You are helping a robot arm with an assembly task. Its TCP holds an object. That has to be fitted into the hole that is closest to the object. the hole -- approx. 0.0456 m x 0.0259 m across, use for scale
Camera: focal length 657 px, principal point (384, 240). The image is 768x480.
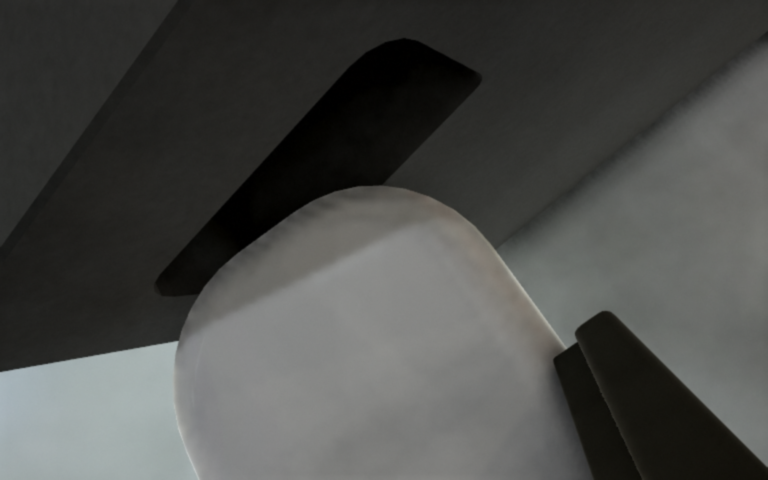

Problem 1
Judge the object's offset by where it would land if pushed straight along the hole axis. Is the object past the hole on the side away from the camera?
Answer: Yes
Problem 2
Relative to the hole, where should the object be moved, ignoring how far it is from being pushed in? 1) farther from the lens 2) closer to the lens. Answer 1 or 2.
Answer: 2
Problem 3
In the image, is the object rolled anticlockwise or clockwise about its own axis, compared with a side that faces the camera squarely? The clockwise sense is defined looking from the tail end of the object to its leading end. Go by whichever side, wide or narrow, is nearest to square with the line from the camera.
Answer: Anticlockwise
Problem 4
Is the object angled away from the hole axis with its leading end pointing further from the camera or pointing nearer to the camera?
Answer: Further
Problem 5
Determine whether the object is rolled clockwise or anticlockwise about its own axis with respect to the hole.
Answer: Clockwise
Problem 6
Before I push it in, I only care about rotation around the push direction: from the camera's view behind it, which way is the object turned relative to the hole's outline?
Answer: Clockwise
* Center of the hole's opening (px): (317, 188)
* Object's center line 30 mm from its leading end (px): (412, 454)
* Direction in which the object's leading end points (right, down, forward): [-0.51, -0.78, 0.37]
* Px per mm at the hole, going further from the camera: 3.4
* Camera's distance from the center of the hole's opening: 8.3 cm
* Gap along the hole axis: 3.0 mm
